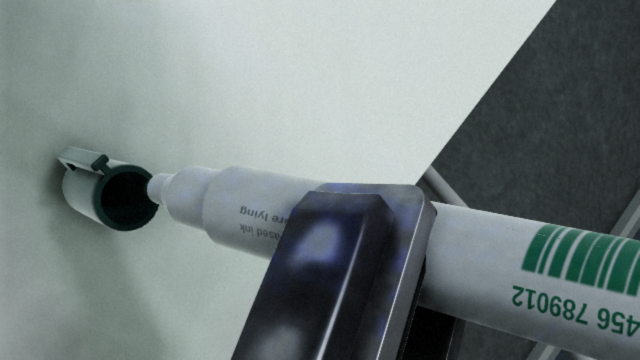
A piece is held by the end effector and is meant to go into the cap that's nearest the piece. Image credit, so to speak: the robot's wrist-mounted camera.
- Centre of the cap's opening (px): [128, 198]
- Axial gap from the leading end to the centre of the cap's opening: 13.2 mm
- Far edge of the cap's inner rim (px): [153, 206]
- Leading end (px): [149, 185]
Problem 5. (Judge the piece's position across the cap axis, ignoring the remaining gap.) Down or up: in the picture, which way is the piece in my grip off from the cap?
up
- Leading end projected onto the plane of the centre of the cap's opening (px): [131, 180]
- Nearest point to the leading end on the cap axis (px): [145, 204]
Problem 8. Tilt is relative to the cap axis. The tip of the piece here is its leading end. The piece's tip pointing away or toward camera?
toward
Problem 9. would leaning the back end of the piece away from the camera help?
no
